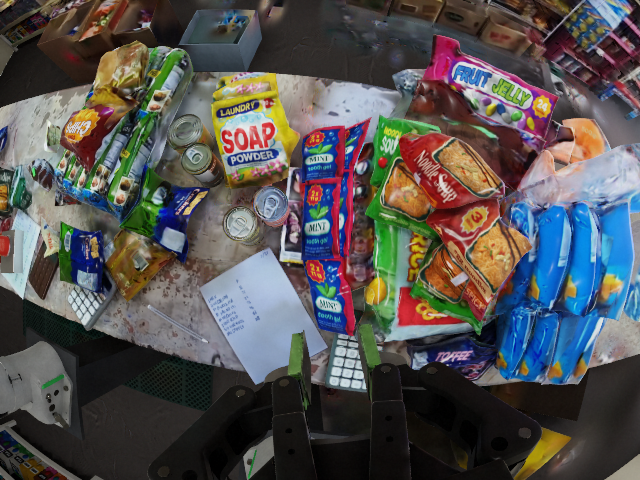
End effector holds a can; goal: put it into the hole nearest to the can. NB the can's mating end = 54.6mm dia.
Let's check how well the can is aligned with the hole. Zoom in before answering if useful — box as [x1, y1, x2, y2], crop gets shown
[0, 200, 100, 300]
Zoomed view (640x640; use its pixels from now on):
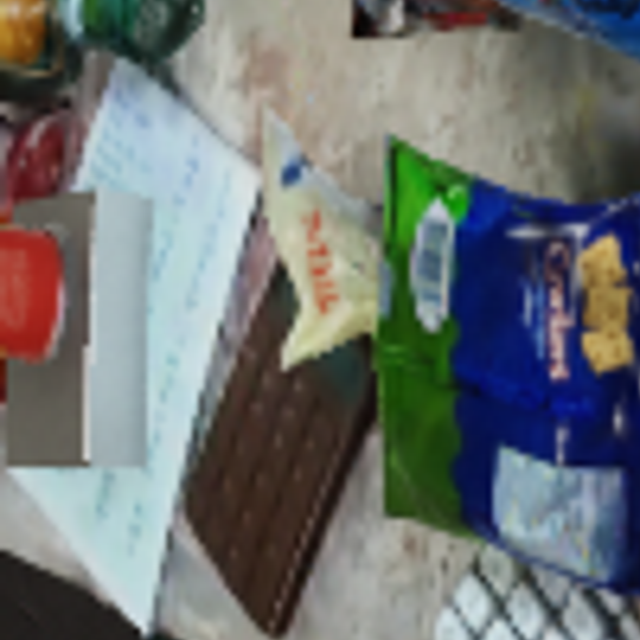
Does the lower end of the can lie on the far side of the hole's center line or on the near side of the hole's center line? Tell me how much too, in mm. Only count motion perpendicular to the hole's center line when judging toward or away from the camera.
Hard to tell from this view: probably between 8.0 mm to the near side and 18.0 mm to the far side. A closer look or another angle would help.
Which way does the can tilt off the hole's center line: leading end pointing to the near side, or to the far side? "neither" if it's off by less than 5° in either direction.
neither
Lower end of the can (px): x=40, y=296
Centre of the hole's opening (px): x=49, y=290
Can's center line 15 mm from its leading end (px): x=13, y=292
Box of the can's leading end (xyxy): [14, 228, 67, 363]
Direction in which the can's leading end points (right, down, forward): [-0.01, 0.10, 0.99]
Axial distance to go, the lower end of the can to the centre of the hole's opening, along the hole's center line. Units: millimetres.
Can't tell exactly from this far: about 0 to 45 mm. A closer look would settle it.
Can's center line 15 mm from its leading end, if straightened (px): x=13, y=292
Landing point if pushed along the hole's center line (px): x=50, y=297
